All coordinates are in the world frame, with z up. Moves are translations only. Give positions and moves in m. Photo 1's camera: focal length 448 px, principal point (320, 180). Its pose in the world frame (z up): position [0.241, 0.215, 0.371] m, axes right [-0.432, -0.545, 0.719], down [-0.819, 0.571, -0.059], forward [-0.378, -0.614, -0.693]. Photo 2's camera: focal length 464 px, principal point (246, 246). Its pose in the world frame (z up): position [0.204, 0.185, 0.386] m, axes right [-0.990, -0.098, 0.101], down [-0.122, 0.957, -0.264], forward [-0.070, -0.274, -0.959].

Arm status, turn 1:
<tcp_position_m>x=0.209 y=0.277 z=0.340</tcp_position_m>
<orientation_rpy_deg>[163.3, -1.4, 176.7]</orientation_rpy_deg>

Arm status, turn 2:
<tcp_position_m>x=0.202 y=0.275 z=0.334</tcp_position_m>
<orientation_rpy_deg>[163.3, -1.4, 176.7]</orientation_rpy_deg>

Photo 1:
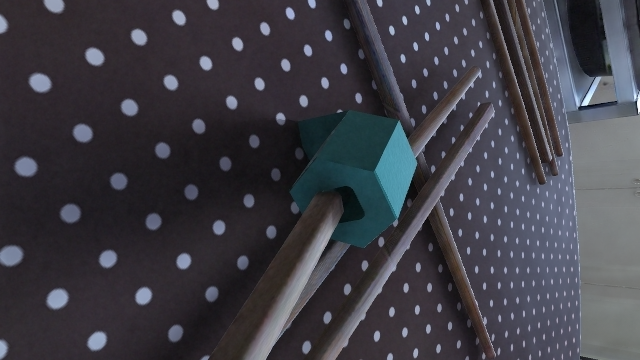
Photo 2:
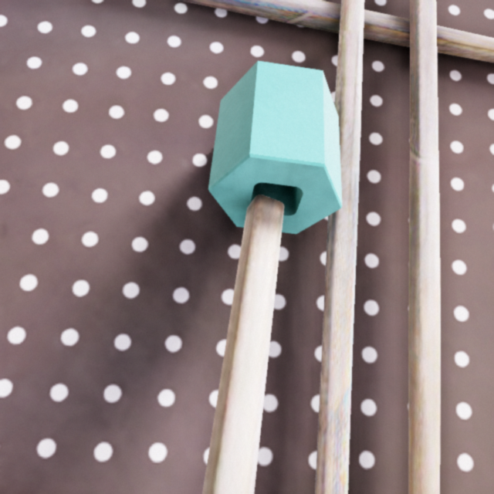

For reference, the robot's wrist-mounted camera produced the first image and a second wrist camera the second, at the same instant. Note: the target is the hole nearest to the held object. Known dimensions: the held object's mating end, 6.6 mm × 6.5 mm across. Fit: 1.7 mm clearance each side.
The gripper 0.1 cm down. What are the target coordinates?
x=0.202 y=0.275 z=0.333
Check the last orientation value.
[163.3, -1.4, 176.7]
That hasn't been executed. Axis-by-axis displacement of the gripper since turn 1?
x=-0.007 y=-0.002 z=-0.006
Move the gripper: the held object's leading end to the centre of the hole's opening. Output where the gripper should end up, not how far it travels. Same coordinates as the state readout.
x=0.200 y=0.274 z=0.336
